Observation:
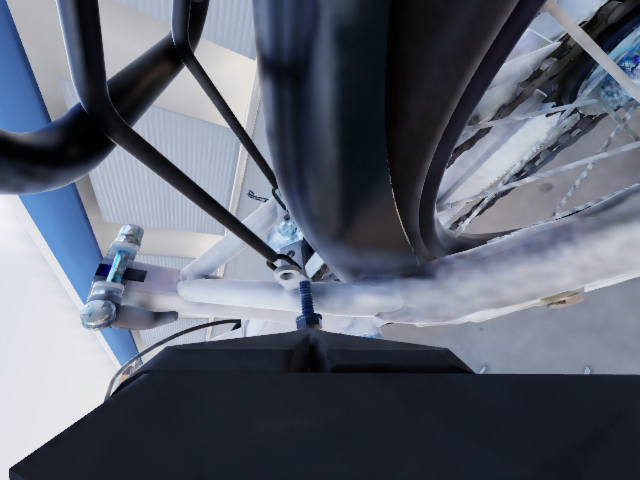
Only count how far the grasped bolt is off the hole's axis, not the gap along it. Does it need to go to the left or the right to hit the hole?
left
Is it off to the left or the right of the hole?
right
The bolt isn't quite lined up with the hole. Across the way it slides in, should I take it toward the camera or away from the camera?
toward
